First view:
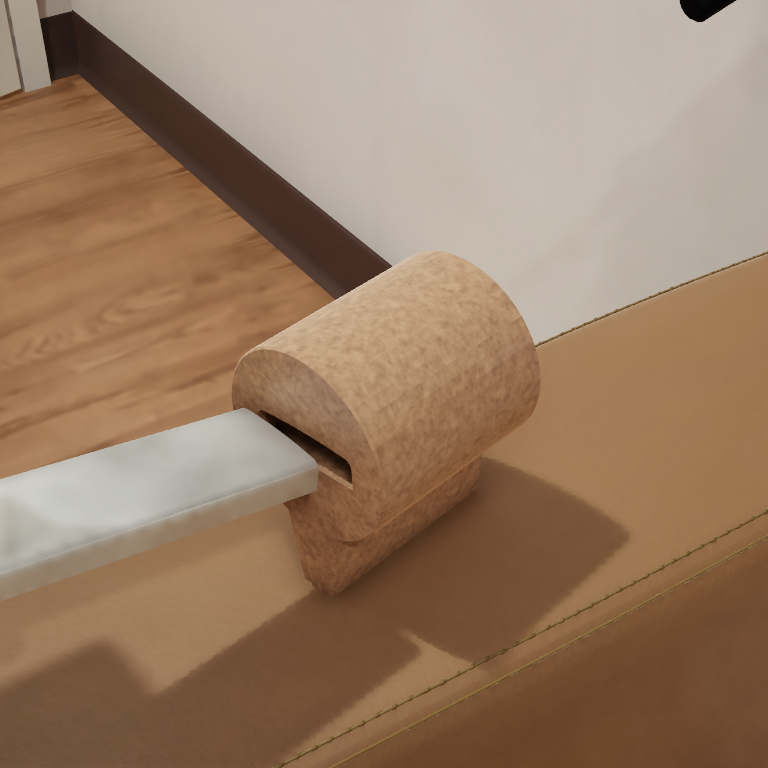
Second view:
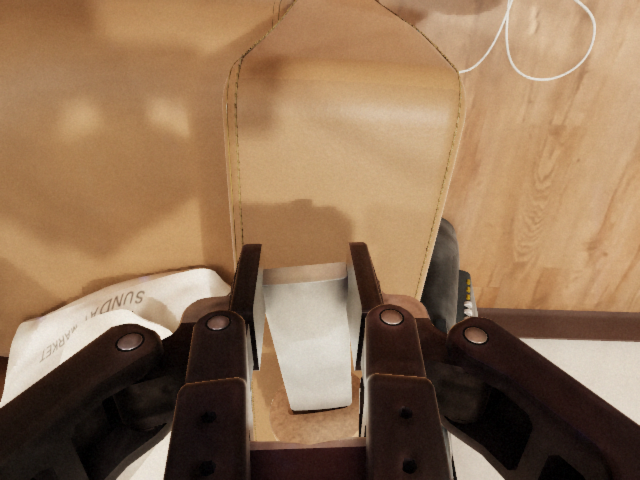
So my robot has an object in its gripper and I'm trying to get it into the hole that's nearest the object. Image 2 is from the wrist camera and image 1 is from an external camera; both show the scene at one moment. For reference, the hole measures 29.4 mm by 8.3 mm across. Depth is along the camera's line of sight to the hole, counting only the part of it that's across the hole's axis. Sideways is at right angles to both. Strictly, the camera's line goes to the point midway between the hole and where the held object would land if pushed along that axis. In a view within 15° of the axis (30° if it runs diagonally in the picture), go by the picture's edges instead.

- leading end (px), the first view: (279,445)
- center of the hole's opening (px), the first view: (304,447)
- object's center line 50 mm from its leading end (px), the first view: (71,511)
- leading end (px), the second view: (321,401)
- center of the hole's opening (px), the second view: (318,404)
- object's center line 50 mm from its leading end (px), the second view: (312,343)
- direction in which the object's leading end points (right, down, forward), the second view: [0.07, 0.72, 0.69]
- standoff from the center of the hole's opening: 5 mm
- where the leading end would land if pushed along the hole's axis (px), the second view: (323,408)
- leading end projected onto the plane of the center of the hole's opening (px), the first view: (295,434)
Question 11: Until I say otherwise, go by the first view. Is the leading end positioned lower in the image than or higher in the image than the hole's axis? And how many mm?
higher, 3 mm
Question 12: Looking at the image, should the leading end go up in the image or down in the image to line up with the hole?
down
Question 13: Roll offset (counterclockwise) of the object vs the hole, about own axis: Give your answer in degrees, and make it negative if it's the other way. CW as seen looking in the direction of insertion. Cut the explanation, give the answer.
1
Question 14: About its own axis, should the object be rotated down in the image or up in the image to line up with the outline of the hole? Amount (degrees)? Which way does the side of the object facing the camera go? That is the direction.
down, 1 deg
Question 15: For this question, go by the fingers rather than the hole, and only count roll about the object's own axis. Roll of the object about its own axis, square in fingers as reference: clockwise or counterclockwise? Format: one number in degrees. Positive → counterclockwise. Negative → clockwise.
1
